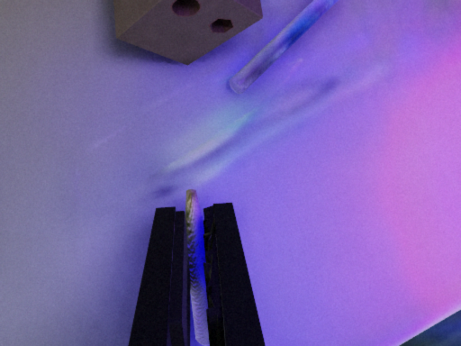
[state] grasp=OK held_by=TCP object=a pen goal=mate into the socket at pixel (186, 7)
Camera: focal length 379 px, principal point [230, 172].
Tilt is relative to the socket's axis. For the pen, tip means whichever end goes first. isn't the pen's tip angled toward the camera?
yes
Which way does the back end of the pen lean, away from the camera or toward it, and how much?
Away from the camera, 33 degrees.
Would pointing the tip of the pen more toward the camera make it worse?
Yes
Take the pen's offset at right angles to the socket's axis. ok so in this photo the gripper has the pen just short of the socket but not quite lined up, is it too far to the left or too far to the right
too far to the left
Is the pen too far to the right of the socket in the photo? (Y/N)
N
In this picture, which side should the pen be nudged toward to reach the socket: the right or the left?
It should be nudged toward the right.
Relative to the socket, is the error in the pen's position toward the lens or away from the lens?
Away from the lens
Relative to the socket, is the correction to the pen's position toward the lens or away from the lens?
Toward the lens
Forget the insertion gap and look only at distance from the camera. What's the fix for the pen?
Move it toward the camera.
